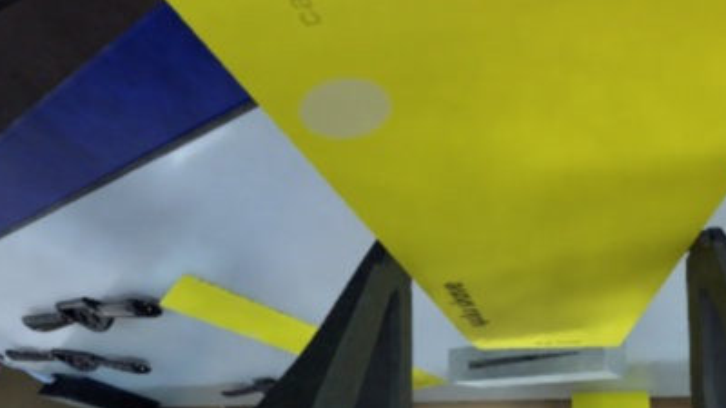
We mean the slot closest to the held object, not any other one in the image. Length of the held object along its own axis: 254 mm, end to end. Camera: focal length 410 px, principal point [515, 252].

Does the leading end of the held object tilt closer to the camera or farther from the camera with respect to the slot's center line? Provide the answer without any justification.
farther

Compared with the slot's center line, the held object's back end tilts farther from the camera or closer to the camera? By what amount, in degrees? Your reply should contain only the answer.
closer, 22°

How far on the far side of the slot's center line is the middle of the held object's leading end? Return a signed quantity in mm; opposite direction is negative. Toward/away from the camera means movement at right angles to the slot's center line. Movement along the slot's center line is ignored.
-28

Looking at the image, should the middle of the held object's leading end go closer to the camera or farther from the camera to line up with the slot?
farther

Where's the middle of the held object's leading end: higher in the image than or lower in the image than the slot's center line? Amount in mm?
higher, 10 mm

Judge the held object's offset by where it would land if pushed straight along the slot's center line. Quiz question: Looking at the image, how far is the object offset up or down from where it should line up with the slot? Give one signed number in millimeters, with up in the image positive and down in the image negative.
+10 mm

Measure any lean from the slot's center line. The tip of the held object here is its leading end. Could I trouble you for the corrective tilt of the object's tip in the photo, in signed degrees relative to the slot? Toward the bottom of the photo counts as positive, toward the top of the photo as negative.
-9°
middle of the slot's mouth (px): [520, 358]
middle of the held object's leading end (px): [548, 347]
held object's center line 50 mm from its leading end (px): [547, 323]
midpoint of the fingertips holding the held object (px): [544, 243]
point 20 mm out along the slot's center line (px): [504, 353]
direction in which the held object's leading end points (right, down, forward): [0.08, 0.41, 0.91]
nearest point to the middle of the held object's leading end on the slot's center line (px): [500, 352]
